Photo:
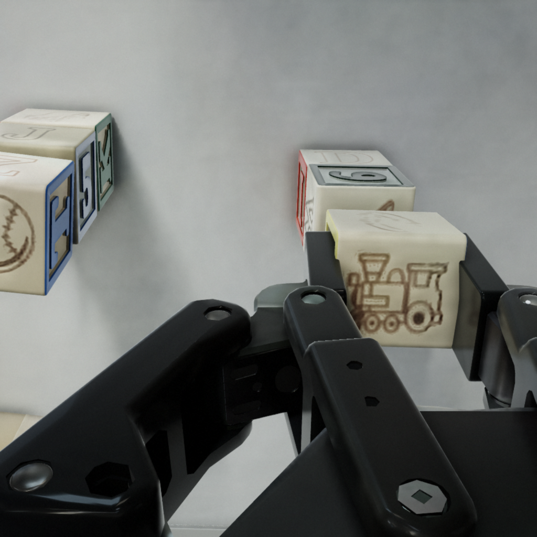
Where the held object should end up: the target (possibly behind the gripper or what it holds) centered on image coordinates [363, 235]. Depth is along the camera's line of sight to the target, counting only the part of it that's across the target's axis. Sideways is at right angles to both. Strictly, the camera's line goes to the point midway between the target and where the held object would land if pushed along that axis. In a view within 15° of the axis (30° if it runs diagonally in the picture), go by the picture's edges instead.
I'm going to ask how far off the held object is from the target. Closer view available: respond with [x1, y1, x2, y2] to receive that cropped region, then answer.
[240, 130, 460, 350]
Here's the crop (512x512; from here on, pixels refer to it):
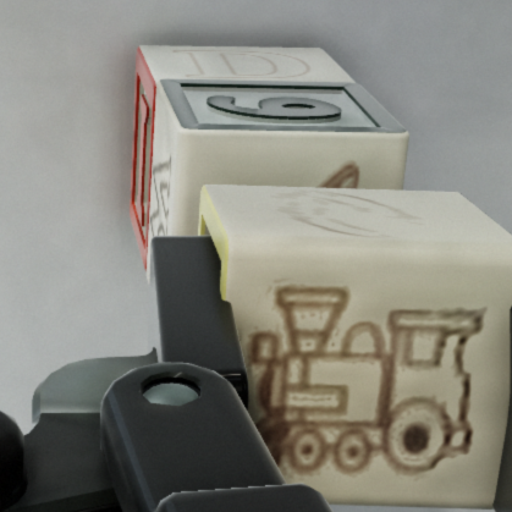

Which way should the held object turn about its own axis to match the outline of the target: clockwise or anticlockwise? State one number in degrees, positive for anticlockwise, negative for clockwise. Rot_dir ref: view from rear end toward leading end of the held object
0

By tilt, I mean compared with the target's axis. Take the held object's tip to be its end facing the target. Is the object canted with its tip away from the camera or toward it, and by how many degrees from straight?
Tip away from the camera, 6°

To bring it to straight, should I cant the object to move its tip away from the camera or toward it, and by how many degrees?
Tip toward the camera, 6°

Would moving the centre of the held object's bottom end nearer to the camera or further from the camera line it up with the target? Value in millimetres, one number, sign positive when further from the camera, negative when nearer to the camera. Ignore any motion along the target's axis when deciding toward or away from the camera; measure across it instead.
-0.3

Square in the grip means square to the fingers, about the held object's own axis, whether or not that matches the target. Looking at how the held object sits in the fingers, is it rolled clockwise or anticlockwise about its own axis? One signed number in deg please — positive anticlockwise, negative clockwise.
-2

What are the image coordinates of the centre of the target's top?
[286, 244]

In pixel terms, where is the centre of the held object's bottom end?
[319, 302]

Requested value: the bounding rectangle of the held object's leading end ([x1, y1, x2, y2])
[187, 181, 458, 418]

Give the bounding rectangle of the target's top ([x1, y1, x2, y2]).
[166, 128, 413, 354]

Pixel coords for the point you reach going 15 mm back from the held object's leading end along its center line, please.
[342, 339]

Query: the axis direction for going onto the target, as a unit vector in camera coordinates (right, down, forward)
[-0.05, -0.37, 0.93]

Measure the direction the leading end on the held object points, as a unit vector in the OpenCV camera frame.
[0.00, -0.28, 0.96]

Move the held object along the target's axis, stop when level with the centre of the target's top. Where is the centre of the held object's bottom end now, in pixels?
[288, 246]

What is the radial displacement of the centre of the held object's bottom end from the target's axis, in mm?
0.3

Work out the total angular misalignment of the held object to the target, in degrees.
6
